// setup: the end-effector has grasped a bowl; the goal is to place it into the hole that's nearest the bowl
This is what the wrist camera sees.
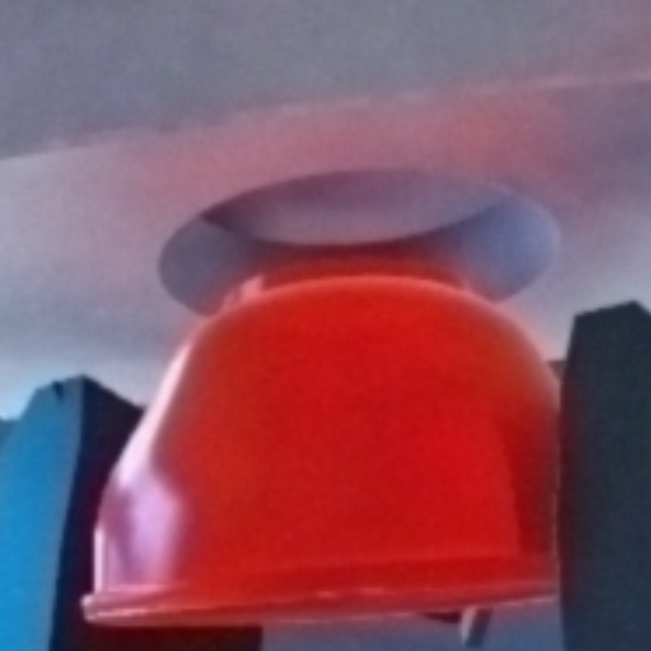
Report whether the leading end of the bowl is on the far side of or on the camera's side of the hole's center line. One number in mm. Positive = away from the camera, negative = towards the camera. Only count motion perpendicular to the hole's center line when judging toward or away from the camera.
-6.8
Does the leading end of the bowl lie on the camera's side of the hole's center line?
Yes
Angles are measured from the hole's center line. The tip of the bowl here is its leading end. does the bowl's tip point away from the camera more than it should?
no
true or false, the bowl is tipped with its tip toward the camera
true
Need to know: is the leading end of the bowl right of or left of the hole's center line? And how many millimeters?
1.5 mm left
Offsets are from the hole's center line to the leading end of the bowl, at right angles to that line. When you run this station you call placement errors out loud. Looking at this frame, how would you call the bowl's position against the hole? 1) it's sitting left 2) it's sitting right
1
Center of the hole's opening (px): [360, 265]
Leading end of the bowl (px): [347, 302]
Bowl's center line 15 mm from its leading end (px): [358, 469]
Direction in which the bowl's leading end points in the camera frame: [-0.08, -0.97, 0.24]
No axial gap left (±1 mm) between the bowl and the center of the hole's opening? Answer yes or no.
No
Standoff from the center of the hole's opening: 6.4 mm
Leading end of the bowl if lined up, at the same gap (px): [365, 327]
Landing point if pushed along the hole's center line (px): [342, 237]
